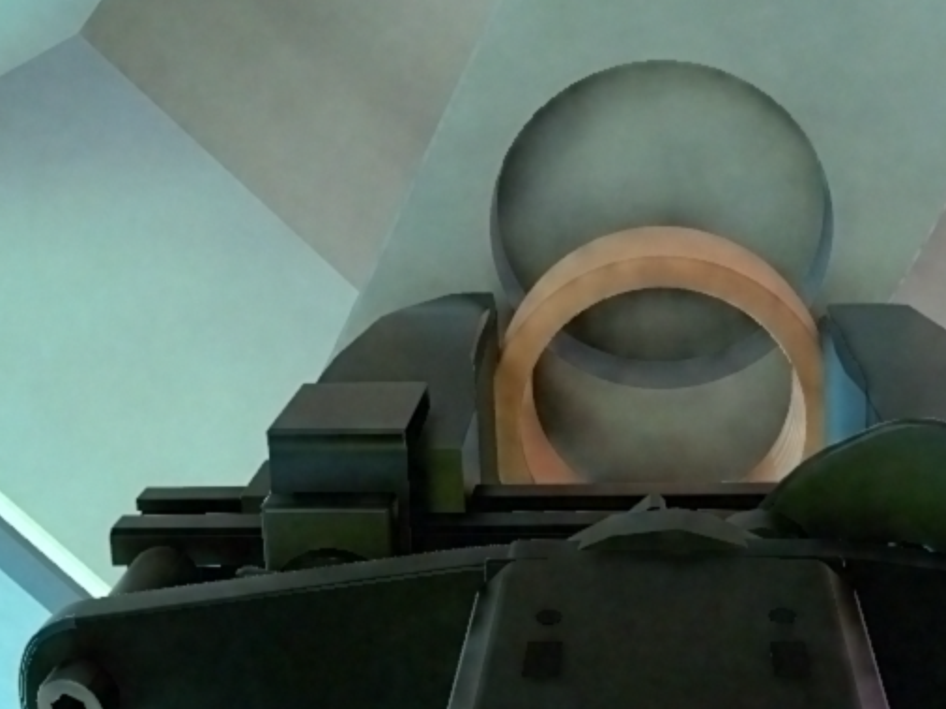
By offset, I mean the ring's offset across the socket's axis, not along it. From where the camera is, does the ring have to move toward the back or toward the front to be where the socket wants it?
front
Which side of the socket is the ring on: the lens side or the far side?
the far side
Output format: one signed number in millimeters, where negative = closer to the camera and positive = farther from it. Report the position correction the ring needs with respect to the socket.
-19.2
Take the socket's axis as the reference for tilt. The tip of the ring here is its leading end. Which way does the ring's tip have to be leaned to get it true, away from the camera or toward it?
Toward
